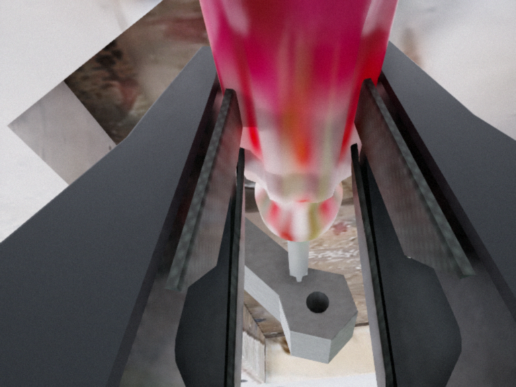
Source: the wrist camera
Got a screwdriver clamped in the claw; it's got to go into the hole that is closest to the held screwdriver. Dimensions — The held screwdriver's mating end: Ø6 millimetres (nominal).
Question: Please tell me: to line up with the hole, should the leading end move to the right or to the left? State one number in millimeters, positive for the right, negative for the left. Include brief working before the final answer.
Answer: Leading end at (298, 275), hole at (317, 302)
Gap along the axis ≈ 1.5 mm
Pushed straight in, it lands at (298, 277)
Its miss has a component of 19.5 px to the left
Scale that way ≈ 3.01 px/mm
Offset = 19.5 / 3.01 = 6.5 mm
So: 6.5
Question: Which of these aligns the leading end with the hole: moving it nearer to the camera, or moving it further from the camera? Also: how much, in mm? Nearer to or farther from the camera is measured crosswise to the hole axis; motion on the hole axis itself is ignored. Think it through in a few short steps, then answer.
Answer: Leading end at (298, 275), hole at (317, 302)
Gap along the axis ≈ 1.5 mm
Pushed straight in, it lands at (298, 277)
Its miss has a component of 24.2 px further from the camera
Scale that way ≈ 2.82 px/mm
Offset = 24.2 / 2.82 = 8.6 mm
So: Nearer, 8.6 mm
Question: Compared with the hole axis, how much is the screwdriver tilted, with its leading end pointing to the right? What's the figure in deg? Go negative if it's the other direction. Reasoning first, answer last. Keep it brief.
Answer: Leading end at (298, 275)
50 mm back along its center line: (298, 233)
If it were straight, that would be at (297, 201)
The difference has a component of 2.0 px to the right
At about 3.82 px/mm, that's 2.0 / 3.82 = 0.5 mm
Its tail end leans asin(0.5 / 50) = 1° that way, so its leading end points to the left
So: -1
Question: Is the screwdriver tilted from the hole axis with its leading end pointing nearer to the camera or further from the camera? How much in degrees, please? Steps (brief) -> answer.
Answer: If it were straight, the screwdriver would be seen about 23° from end-on
It's seen about 12° from end-on
Its tail end leans 23 - 12 = 11° nearer to the camera, so its leading end points further from the camera
So: Further, 11°
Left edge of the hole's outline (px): (306, 301)
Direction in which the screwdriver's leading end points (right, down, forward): [0.06, 0.34, 0.94]
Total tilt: 11°
